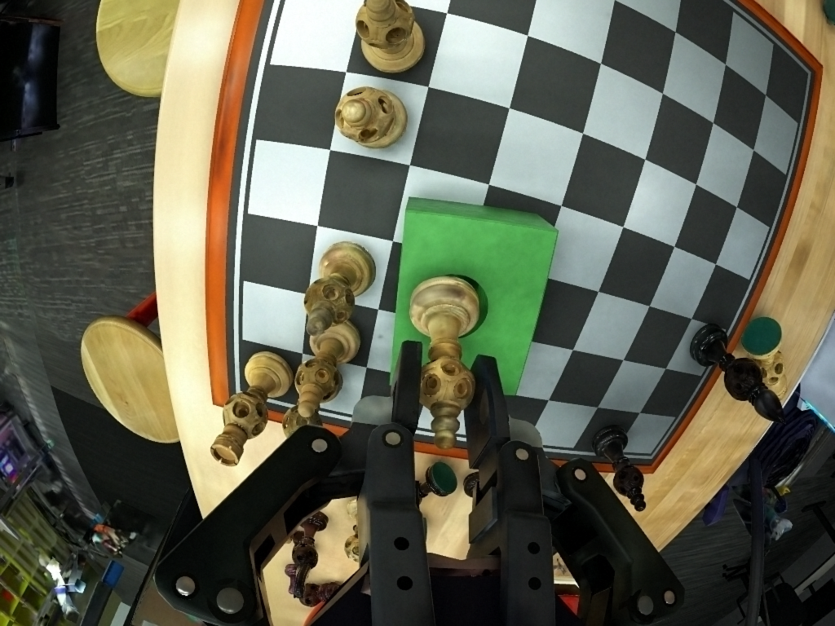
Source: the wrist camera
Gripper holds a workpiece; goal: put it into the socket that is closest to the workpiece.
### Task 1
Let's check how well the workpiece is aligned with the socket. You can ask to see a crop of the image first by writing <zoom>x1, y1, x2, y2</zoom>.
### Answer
<zoom>290, 170, 650, 530</zoom>
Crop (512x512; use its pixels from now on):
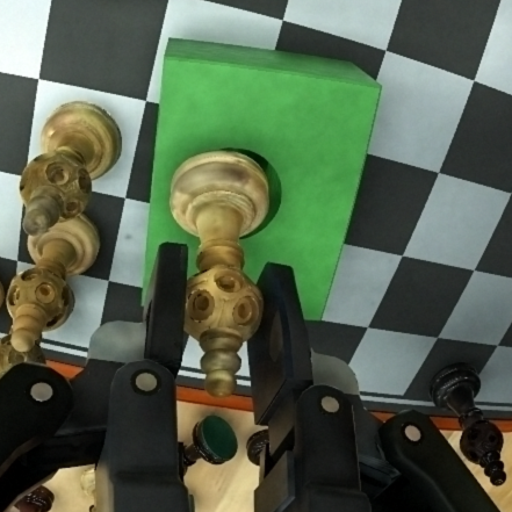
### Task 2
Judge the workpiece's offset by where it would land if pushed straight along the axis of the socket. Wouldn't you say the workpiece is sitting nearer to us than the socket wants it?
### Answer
Yes
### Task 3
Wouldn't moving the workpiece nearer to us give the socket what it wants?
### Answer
No
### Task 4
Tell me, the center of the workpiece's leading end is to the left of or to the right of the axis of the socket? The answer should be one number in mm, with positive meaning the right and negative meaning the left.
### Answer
-3
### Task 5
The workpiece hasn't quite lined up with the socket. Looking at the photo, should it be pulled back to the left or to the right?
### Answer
It should be pulled back to the right.
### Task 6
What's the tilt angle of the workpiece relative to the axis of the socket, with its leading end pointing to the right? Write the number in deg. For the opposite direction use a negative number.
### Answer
3.7
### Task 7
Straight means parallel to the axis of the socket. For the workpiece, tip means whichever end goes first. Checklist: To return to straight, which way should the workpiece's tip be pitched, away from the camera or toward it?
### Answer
The tip should be pitched 19.2° away from the camera.
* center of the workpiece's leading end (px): (219, 184)
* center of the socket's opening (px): (231, 196)
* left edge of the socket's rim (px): (180, 202)
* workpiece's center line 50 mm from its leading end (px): (222, 330)
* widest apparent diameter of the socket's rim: 102 px
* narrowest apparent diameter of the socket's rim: 92 px
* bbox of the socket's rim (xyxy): [179, 147, 281, 240]
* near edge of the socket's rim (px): (224, 148)
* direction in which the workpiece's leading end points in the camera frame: [0.03, -0.71, 0.70]
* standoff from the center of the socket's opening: 5 mm
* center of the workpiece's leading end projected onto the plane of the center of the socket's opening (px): (218, 178)
